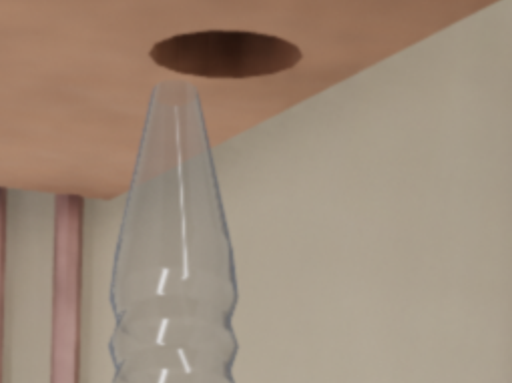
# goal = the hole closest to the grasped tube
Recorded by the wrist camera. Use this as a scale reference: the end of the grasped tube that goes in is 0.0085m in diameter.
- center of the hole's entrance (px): [225, 55]
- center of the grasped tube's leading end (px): [174, 92]
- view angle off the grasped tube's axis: 55°
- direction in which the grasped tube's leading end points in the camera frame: [0.00, -0.94, 0.34]
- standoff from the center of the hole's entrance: 2.5 mm
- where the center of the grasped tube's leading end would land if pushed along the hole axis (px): [175, 60]
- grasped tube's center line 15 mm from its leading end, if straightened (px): [170, 284]
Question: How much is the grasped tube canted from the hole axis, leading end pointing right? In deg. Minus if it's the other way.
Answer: -1
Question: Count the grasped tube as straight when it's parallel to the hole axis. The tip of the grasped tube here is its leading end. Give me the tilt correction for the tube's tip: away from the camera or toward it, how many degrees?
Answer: Toward the camera, 18°
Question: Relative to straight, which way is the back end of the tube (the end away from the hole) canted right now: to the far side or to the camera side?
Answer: Camera side
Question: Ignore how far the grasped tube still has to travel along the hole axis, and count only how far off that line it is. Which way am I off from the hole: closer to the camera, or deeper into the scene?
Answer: Deeper into the scene.
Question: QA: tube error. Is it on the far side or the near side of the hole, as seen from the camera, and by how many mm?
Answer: Far side, 1.6 mm
